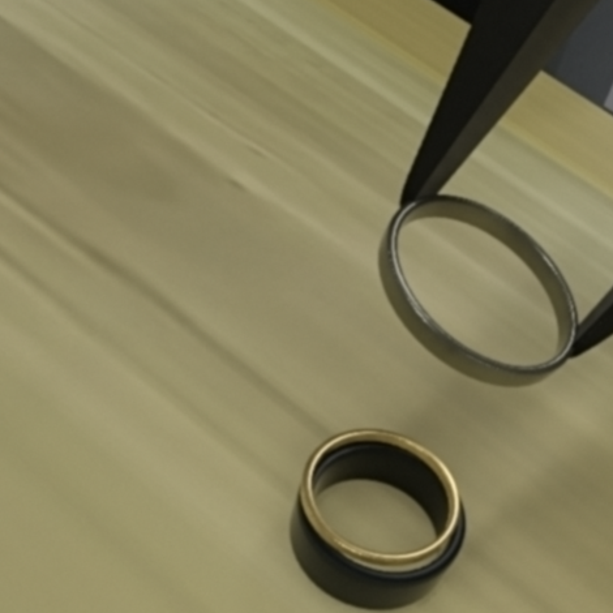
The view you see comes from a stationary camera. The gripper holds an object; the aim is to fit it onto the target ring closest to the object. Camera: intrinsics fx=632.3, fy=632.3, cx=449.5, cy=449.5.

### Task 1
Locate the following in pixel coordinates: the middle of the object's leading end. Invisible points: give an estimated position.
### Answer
(477, 295)
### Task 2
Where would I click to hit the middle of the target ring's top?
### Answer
(384, 489)
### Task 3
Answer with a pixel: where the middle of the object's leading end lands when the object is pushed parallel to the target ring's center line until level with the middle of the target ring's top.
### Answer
(387, 488)
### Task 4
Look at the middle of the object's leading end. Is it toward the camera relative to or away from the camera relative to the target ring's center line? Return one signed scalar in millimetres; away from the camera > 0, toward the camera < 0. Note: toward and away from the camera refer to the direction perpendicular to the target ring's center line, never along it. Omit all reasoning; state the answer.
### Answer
+0.3
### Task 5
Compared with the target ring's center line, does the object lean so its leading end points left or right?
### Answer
left
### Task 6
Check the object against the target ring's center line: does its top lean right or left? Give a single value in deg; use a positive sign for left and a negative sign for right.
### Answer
-11.5
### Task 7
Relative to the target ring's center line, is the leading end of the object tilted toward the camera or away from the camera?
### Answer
away
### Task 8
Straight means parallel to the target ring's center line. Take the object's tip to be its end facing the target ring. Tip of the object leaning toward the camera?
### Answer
No
